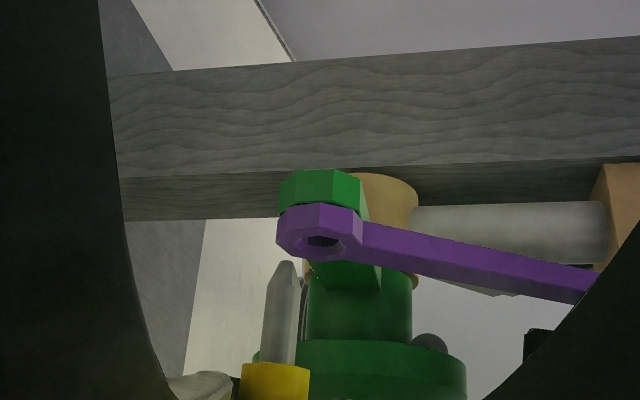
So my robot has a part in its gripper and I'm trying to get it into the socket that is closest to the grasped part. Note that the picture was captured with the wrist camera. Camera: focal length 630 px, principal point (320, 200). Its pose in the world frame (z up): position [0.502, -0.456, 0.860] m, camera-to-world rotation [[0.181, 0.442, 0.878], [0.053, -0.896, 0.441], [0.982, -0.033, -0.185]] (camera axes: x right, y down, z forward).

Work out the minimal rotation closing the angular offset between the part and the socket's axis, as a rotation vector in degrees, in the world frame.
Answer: [-1, 0, -1]
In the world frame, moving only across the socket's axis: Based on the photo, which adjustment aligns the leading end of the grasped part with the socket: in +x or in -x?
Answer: +x
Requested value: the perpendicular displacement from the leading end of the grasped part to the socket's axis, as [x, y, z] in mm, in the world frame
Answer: [3.9, -0.1, 6.0]
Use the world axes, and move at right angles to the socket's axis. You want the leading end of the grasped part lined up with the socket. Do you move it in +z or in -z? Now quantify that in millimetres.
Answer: +z, 6.0 mm
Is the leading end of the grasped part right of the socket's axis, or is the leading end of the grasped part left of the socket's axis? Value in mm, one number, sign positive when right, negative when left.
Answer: -6.8
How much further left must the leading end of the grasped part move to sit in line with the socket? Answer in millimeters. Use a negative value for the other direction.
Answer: -6.8
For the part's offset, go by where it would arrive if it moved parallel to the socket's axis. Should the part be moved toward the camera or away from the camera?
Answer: away from the camera
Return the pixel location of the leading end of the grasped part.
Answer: (286, 261)
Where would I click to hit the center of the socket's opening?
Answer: (319, 245)
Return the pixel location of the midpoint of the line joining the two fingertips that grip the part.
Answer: (273, 377)
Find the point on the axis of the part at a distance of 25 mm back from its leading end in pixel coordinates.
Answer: (274, 384)
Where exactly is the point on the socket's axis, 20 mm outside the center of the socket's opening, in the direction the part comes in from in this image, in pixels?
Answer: (313, 337)
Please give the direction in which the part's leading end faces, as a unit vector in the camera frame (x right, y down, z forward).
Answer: [0.08, -0.91, 0.42]
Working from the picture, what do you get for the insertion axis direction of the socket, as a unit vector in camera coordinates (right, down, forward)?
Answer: [0.06, -0.90, 0.44]
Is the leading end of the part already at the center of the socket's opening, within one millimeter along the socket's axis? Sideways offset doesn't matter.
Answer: no
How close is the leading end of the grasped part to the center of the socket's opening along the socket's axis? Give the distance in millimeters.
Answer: 5.0 mm
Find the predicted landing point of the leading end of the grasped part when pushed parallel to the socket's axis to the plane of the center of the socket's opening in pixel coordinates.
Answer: (288, 239)
